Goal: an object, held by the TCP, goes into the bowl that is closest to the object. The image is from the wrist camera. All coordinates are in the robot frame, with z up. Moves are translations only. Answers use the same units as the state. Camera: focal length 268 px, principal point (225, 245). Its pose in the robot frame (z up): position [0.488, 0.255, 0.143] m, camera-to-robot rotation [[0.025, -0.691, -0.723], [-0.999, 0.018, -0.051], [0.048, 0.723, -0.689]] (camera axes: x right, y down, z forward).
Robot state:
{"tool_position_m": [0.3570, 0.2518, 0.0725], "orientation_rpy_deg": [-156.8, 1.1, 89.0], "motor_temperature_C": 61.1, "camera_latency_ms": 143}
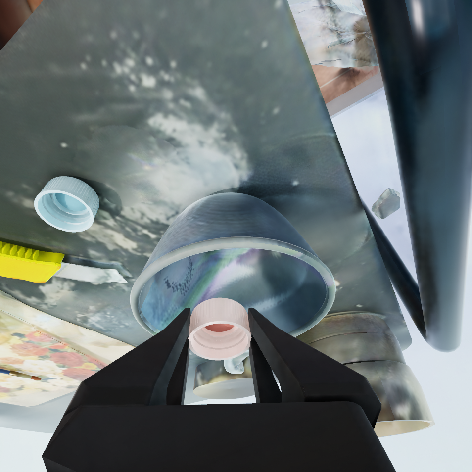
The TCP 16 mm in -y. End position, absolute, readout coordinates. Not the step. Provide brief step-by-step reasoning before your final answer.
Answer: Now at [0.3570, 0.2518, 0.0725]
Move by [0.0000, -0.0160, 0.0000]
x: 0.3570 + 0.0000 = 0.3570
y: 0.2518 - 0.0160 = 0.2358
z: 0.0725 + 0.0000 = 0.0725
Answer: [0.3570, 0.2358, 0.0725]

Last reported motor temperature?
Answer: 61.1 C

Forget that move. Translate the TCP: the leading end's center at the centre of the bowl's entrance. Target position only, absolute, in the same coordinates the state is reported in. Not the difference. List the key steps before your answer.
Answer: Now at [0.3570, 0.2518, 0.0725]
Move by [-0.0015, -0.0082, -0.0029]
x: 0.3570 - 0.0015 = 0.3555
y: 0.2518 - 0.0082 = 0.2436
z: 0.0725 - 0.0029 = 0.0696
Answer: [0.3555, 0.2436, 0.0696]
